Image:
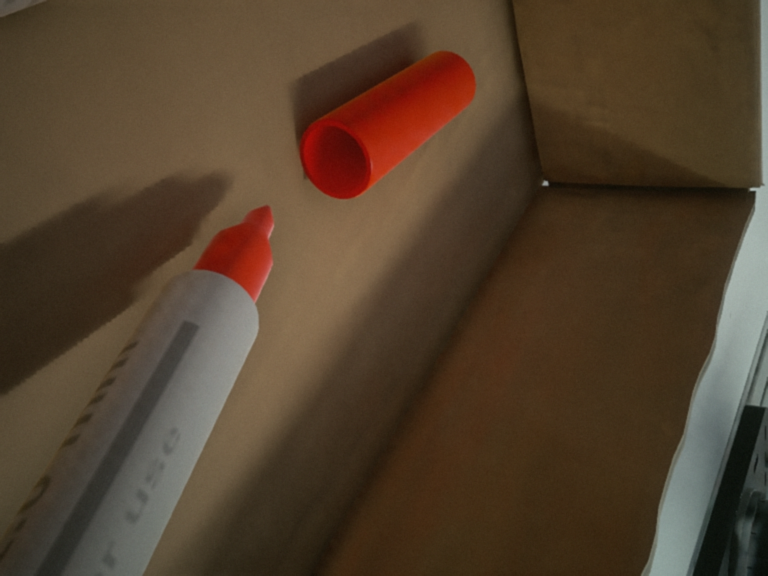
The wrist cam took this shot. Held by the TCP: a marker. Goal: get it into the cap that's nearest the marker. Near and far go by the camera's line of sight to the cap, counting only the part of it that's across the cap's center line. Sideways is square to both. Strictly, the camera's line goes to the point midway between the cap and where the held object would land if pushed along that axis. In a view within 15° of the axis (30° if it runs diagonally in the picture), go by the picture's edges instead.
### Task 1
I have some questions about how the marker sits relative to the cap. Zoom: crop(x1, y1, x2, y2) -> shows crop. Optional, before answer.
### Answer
crop(40, 60, 420, 440)
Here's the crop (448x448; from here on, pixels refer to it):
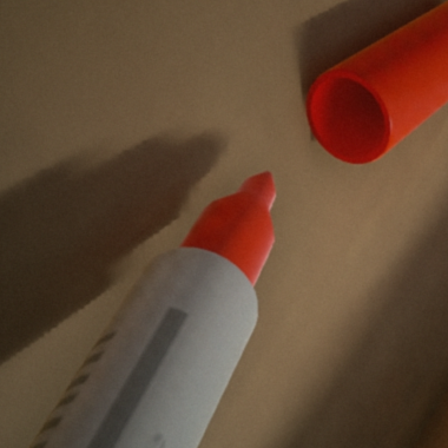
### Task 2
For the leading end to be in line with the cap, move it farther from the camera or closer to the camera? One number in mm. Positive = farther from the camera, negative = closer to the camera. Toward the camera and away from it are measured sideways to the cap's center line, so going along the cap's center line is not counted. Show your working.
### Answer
Leading end at (267, 175), cap at (347, 118)
Gap along the axis ≈ 16.0 mm
Pushed straight in, it lands at (345, 120)
Its miss has a component of 2.4 px farther from the camera
Scale that way ≈ 6.74 px/mm
Offset = 2.4 / 6.74 = 0.4 mm
=> -0.4
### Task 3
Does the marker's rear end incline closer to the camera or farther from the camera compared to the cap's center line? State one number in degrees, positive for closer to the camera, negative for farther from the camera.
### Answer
9
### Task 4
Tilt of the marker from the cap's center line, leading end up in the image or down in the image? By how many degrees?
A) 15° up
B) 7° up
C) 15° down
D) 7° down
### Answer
A
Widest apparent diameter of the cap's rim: 87 px
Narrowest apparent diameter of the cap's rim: 67 px
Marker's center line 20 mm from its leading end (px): (201, 293)
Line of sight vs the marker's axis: 38°
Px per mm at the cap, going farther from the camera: 6.7
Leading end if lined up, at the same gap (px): (269, 173)
